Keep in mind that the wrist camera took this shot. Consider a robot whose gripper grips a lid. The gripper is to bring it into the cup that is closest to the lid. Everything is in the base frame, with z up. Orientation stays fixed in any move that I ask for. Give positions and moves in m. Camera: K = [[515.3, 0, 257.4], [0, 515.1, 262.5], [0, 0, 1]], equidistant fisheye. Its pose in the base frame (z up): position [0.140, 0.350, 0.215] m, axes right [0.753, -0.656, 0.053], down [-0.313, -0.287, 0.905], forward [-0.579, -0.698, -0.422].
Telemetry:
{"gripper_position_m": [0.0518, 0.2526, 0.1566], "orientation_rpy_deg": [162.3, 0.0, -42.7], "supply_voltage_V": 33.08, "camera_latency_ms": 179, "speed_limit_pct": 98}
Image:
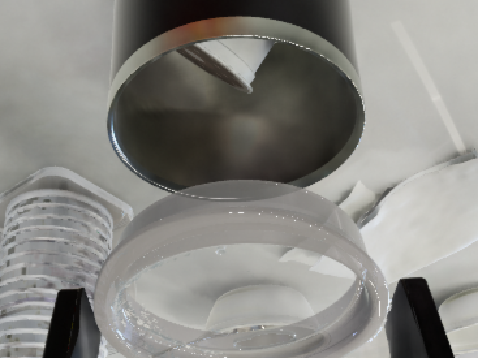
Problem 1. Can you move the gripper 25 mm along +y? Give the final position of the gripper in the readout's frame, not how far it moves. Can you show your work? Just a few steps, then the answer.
Now at [0.0518, 0.2526, 0.1566]
Move by [0.0000, 0.0250, 0.0000]
x: 0.0518 + 0.0000 = 0.0518
y: 0.2526 + 0.0250 = 0.2776
z: 0.1566 + 0.0000 = 0.1566
=> [0.0518, 0.2776, 0.1566]

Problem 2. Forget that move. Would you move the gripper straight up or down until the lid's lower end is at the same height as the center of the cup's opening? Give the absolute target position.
[0.0518, 0.2526, 0.1166]
